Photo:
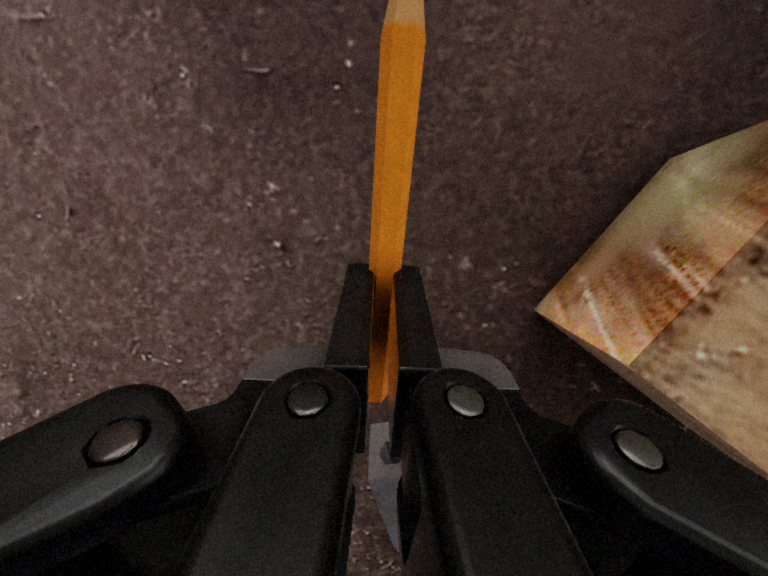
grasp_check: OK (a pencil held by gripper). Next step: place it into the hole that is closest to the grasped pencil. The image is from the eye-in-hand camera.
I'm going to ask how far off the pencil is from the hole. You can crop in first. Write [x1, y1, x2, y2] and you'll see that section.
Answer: [270, 340, 480, 550]
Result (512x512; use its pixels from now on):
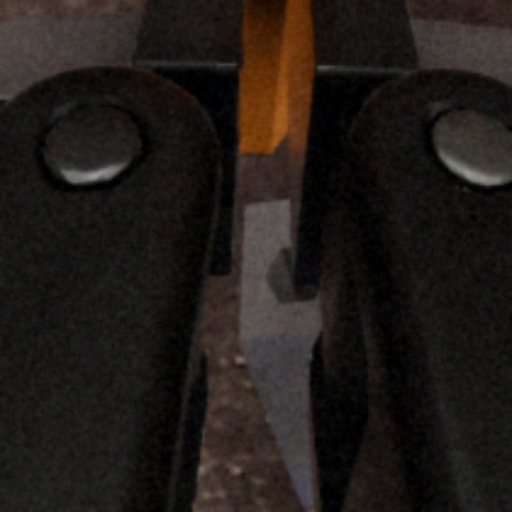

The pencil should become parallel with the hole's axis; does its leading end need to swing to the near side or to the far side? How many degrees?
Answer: 4 deg to the near side

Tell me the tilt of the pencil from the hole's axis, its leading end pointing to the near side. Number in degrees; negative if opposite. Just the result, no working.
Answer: -4

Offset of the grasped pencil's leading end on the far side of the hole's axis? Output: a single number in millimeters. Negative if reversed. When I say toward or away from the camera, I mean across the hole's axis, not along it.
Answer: -2.5

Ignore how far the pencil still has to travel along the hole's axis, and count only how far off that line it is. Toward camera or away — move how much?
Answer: 2.5 mm away from the camera.

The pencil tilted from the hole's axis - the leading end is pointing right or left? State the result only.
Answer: left

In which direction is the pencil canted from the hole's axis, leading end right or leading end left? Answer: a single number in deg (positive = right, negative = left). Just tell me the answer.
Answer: -15

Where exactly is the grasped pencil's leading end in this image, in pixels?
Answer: (256, 130)

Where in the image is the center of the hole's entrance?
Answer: (297, 273)

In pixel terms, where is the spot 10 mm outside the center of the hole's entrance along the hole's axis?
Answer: (284, 230)

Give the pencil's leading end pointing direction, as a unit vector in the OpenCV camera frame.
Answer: [-0.07, 0.87, 0.49]

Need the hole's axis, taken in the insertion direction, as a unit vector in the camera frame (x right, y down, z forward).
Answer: [0.20, 0.86, 0.47]

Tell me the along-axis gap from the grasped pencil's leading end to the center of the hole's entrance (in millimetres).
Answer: 32.7

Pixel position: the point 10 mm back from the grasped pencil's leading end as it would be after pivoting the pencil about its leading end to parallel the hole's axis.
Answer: (238, 72)

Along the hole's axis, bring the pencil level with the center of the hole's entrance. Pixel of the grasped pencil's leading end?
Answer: (303, 287)

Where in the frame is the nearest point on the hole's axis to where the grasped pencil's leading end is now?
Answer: (249, 117)

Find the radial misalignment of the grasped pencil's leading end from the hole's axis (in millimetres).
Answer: 2.5
